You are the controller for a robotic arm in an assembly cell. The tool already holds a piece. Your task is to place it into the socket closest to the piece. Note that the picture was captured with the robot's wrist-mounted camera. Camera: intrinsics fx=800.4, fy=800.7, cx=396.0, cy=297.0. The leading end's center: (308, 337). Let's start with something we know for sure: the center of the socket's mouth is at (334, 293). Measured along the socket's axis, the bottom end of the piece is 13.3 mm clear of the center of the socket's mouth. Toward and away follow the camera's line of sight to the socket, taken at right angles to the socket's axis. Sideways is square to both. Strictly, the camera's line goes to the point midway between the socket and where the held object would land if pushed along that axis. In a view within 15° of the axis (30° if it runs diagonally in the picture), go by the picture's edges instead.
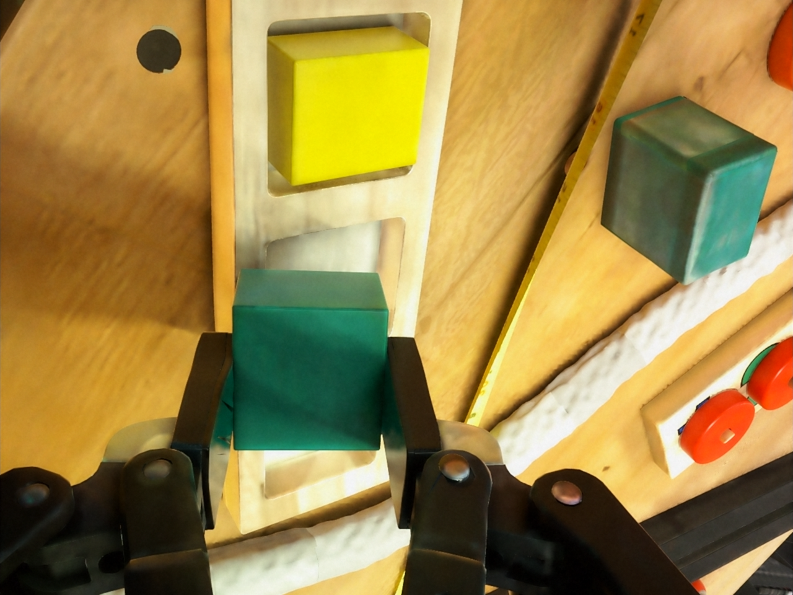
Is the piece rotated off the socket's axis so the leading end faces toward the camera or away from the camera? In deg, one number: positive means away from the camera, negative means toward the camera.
+26

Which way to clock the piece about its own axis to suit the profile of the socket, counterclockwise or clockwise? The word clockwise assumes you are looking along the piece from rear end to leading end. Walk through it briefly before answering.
Across its leading end, its midline runs from (240, 335) to (375, 338)
Matched to the socket, that would run from (240, 338) to (375, 335)
So it's rolled about 2° clockwise
Answer: counterclockwise

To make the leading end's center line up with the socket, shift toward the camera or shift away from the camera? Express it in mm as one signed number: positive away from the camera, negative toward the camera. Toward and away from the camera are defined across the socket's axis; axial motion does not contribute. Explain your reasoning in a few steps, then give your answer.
Leading end at (308, 337), socket at (334, 293)
Gap along the axis ≈ 13.3 mm
Pushed straight in, it lands at (286, 306)
Its miss has a component of 19.4 px toward the camera
Scale that way ≈ 2.9 px/mm
Offset = 19.4 / 2.9 = 6.7 mm
Answer: +6.7

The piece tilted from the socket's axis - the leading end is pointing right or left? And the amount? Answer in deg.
right, 12°
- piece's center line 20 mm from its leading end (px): (309, 374)
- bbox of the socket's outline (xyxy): [263, 214, 407, 371]
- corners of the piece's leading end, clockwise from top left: (239, 267), (379, 271), (371, 400), (240, 400)
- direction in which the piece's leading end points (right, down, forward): [-0.11, -0.36, 0.93]
